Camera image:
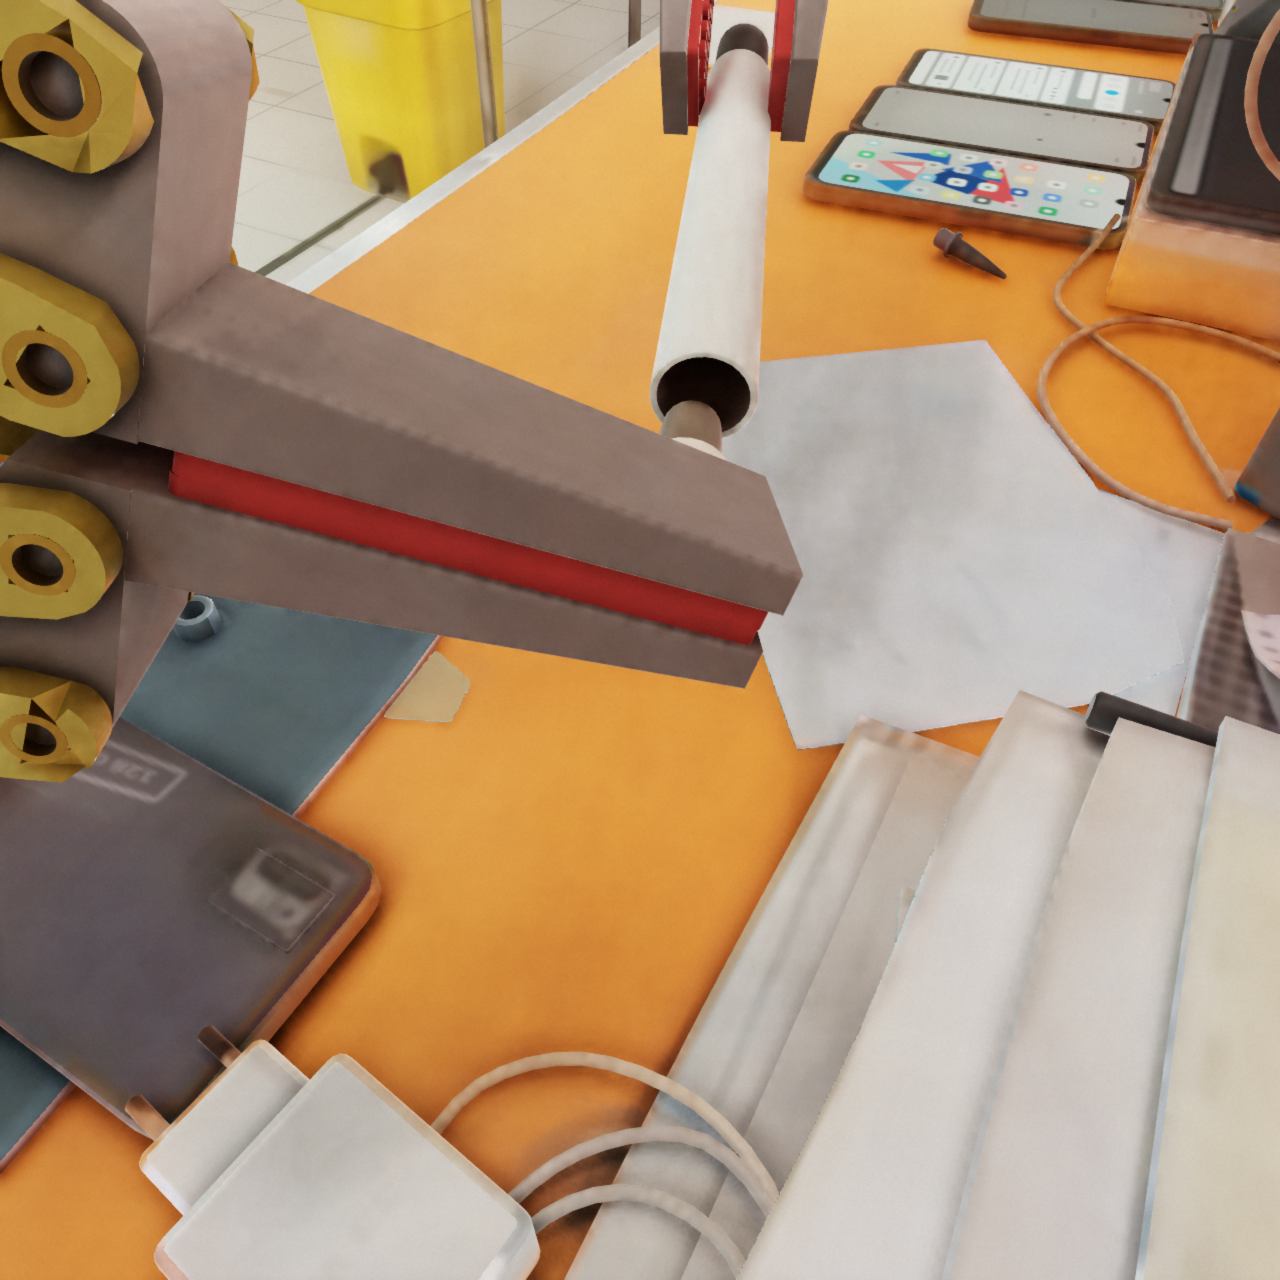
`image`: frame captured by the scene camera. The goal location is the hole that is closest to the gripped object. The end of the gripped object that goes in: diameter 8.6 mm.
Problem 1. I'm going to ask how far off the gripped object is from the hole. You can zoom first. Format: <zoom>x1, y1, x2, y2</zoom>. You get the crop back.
<zoom>610, 310, 810, 510</zoom>
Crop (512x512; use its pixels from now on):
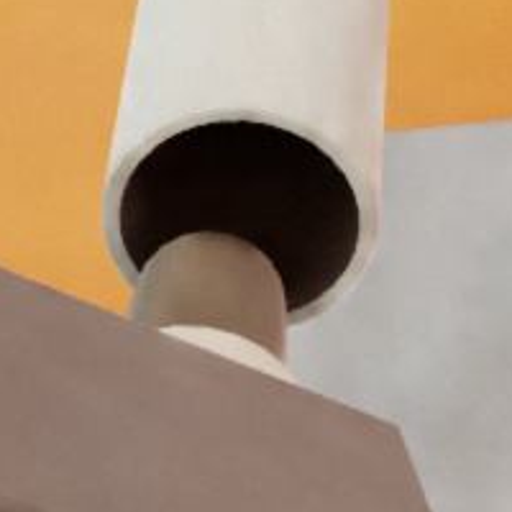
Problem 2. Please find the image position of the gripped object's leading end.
(209, 300)
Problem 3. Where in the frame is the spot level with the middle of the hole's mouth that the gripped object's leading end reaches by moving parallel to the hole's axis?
(213, 271)
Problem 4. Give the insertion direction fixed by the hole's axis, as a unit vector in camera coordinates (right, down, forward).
[0.11, -0.76, 0.64]
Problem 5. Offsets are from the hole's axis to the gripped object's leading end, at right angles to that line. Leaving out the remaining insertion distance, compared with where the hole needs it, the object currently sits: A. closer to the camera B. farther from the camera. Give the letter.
B
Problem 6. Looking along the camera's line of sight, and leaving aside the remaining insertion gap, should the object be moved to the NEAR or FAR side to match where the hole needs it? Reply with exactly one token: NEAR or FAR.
NEAR
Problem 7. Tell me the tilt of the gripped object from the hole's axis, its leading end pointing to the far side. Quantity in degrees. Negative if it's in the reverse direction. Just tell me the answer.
+16
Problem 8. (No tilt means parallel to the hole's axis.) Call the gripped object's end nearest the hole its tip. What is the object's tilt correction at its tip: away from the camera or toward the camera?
The tip needs 16° toward the camera.
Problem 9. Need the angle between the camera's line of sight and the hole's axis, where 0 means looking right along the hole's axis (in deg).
36
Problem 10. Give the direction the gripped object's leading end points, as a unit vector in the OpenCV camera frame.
[0.10, -0.55, 0.83]
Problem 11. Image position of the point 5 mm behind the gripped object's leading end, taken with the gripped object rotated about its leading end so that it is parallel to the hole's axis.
(202, 359)
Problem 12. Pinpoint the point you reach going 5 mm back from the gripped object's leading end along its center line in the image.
(204, 335)
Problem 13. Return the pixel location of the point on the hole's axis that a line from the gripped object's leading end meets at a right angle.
(235, 255)
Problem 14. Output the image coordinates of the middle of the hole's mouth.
(238, 226)
